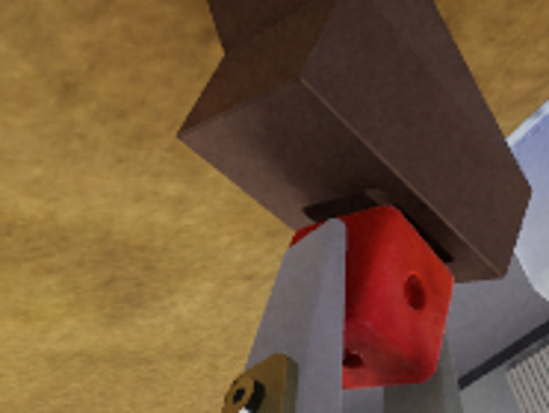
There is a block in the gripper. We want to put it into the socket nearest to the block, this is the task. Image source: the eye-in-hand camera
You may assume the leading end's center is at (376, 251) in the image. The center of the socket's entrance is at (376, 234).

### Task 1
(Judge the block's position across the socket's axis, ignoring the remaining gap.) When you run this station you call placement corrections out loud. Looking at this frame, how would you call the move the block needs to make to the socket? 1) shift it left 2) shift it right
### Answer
1
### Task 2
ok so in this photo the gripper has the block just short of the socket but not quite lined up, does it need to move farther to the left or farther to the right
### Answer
farther to the left
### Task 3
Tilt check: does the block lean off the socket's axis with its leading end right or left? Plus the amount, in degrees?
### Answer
5° left
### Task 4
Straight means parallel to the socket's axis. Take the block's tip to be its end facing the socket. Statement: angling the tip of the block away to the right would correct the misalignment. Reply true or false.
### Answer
true
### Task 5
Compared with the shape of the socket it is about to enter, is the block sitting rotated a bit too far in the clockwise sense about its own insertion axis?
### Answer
Yes
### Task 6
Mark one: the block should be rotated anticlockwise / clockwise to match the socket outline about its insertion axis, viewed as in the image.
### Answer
anticlockwise
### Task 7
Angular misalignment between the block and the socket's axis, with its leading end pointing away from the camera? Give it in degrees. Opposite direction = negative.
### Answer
9
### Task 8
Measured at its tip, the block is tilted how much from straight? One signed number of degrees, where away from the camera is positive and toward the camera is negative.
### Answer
+9°
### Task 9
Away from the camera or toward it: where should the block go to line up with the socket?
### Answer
Away from it
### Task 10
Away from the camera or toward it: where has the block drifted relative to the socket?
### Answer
Toward it
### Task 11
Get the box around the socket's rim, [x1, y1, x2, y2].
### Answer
[297, 187, 458, 272]
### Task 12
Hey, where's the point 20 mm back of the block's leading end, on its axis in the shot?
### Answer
(358, 312)
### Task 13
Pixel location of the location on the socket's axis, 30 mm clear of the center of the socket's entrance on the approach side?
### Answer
(338, 326)
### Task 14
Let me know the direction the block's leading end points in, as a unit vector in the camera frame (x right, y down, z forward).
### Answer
[0.22, -0.82, 0.53]
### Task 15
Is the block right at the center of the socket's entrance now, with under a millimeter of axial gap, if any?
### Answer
no
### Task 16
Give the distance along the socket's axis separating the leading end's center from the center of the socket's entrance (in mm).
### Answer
8.2
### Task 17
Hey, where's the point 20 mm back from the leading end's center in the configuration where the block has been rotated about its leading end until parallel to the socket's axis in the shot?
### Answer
(350, 314)
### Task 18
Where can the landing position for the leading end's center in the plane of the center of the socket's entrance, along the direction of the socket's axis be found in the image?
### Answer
(386, 226)
